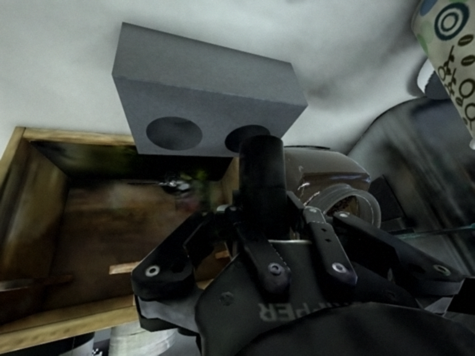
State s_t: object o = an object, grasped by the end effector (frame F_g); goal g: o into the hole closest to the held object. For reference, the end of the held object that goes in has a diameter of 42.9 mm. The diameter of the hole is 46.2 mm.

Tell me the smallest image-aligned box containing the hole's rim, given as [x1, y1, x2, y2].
[224, 124, 270, 153]
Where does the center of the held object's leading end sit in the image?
(261, 145)
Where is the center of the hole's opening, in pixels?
(247, 140)
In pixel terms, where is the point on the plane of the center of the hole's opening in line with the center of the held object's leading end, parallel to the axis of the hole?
(259, 138)
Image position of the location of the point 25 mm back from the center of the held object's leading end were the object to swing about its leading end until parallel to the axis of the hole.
(266, 167)
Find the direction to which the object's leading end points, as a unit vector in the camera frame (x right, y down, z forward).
[0.01, -0.97, 0.26]
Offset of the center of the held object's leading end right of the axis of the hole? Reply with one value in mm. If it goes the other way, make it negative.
11.8
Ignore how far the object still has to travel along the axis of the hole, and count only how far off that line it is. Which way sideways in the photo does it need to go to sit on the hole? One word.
left
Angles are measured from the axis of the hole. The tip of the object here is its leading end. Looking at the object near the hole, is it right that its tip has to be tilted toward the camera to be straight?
No
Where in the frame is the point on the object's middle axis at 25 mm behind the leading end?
(261, 169)
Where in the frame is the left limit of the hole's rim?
(225, 146)
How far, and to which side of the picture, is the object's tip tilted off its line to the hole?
10° to the right
